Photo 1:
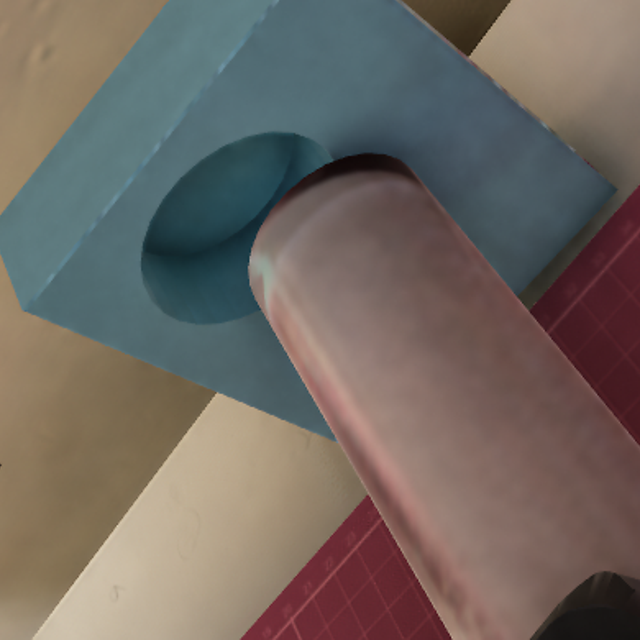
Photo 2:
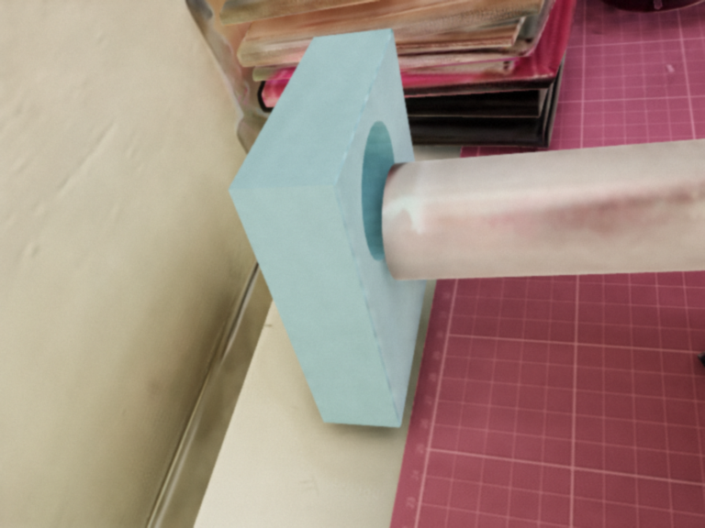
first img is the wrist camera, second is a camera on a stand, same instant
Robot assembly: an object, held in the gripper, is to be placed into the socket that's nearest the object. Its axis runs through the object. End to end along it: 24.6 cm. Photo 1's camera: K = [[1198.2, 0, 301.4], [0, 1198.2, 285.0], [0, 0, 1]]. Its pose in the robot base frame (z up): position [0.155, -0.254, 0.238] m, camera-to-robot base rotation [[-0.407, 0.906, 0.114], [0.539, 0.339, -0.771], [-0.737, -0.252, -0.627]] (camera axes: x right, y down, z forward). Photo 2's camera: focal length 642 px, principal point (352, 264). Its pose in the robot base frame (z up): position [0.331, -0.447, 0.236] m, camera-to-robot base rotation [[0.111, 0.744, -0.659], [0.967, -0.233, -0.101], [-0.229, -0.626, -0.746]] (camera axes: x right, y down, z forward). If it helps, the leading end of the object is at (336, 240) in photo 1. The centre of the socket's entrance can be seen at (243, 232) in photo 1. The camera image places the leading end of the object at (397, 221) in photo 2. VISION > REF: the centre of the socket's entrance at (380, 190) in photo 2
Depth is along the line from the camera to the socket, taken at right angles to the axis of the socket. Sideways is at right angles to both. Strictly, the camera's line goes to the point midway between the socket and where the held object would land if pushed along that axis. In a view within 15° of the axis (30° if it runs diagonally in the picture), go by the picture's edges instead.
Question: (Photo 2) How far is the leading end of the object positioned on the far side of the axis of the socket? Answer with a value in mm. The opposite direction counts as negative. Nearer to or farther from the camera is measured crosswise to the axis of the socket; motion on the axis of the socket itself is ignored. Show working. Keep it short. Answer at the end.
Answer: Photo 2: leading end at (397, 221), socket at (380, 190)
Photo 1: leading end at (336, 240), socket at (243, 232)
Let g be the gap along the axis, d the offset away from photo 2's camera, and s the offset downward in photo 2
s ≈ 10.4 mm
In photo 2 it looks 5.7 mm out along the axis: 0.97 g + 0.24 d - 0.01 s = 5.7
In photo 1 it looks 15.8 mm across the axis (right is positive): 0.96 d - 0.28 s = 15.8
Solving: g = 1.2 mm, d = 19.5 mm
=> 19.5

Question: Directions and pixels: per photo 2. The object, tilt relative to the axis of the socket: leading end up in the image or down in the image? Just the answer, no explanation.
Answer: Down

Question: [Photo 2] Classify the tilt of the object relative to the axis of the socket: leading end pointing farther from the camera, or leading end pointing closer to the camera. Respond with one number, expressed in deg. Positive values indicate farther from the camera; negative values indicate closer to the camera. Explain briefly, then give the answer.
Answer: If it were straight, the object would be seen about 77° from end-on
It's seen about 75° from end-on
Its tail end leans 77 - 75 = 2° closer to the camera, so its leading end points farther from the camera
=> 2
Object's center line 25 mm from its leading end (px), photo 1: (385, 309)
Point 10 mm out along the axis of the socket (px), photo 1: (261, 260)
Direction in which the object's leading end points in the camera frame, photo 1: [-0.36, -0.58, 0.73]
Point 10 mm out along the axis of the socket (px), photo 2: (411, 189)
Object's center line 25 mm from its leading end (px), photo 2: (469, 217)
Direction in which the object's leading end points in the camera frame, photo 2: [-0.95, 0.03, 0.32]
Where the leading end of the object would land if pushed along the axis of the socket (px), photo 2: (395, 221)
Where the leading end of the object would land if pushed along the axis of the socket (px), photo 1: (334, 237)

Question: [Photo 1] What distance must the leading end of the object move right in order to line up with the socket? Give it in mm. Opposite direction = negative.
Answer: -15.1

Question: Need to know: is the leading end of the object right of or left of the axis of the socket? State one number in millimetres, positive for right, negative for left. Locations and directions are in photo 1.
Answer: 15.1
